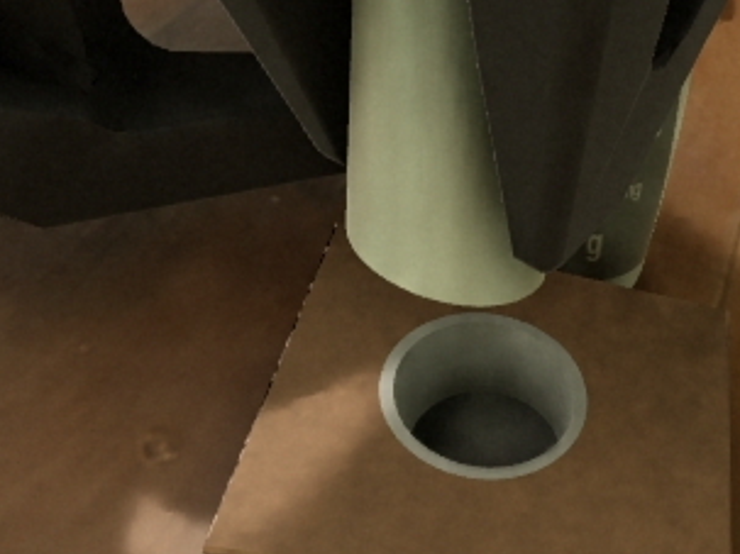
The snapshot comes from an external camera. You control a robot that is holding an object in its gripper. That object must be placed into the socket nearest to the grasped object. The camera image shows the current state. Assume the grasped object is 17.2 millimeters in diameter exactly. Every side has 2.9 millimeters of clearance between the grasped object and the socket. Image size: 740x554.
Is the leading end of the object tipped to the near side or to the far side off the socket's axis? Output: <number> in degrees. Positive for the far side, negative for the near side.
-11

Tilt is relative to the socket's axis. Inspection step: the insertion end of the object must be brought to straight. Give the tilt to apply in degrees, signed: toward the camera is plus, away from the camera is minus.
-11°

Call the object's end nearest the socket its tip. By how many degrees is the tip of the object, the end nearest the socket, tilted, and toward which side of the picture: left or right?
7° to the left

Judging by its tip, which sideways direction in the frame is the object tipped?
Left

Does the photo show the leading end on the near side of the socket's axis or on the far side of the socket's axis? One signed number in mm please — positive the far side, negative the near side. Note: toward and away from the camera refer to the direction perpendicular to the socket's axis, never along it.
-2.6

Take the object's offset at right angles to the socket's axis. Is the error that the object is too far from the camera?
No
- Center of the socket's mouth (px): (487, 390)
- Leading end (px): (451, 248)
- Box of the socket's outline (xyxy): [393, 322, 574, 467]
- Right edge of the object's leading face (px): (544, 268)
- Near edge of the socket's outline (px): (489, 467)
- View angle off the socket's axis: 38 degrees
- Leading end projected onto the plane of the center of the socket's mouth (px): (459, 406)
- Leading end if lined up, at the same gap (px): (490, 232)
